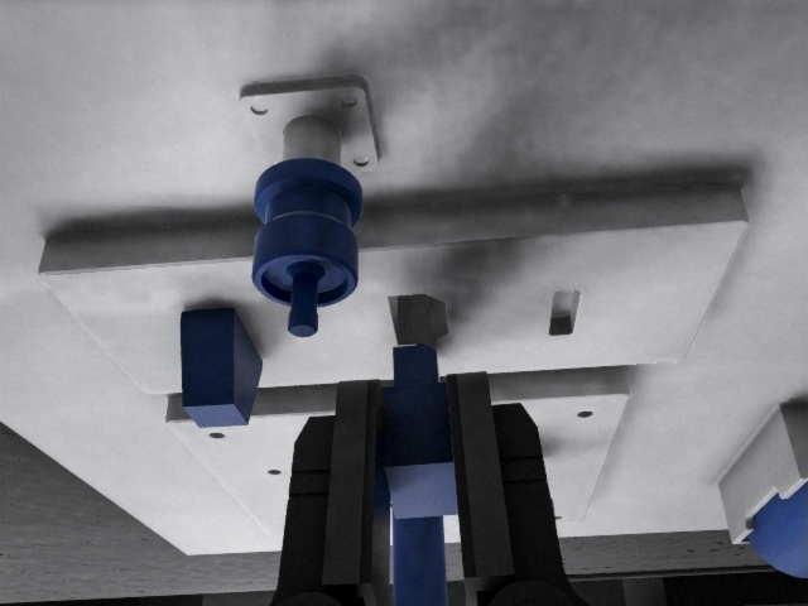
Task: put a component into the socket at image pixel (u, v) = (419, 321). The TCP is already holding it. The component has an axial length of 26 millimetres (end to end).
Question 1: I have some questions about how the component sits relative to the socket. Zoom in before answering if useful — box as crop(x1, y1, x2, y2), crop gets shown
crop(270, 250, 550, 530)
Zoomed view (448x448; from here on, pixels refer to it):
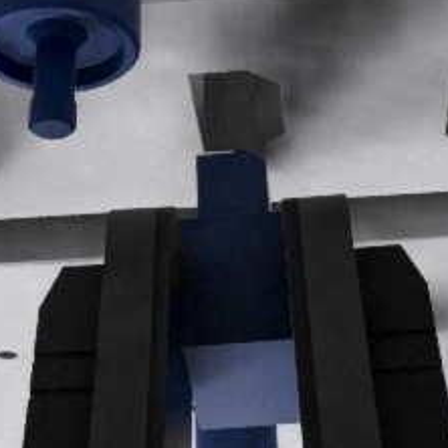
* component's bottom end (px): [236, 191]
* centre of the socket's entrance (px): [238, 114]
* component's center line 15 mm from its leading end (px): [241, 299]
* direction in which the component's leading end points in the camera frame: [-0.03, -0.78, 0.63]
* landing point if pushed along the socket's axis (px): [234, 155]
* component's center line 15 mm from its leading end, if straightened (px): [240, 307]

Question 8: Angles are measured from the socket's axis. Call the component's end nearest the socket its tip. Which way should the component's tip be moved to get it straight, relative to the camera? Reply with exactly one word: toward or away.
toward

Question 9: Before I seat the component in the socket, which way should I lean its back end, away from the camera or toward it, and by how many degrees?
Away from the camera, by 8 degrees.

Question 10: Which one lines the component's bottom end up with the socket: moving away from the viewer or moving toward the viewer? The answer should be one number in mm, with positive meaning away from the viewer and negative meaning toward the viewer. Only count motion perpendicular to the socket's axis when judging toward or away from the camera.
-10.4

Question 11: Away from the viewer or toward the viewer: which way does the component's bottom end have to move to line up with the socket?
toward

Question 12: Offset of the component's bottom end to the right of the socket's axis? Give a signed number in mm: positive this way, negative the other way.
-0.6
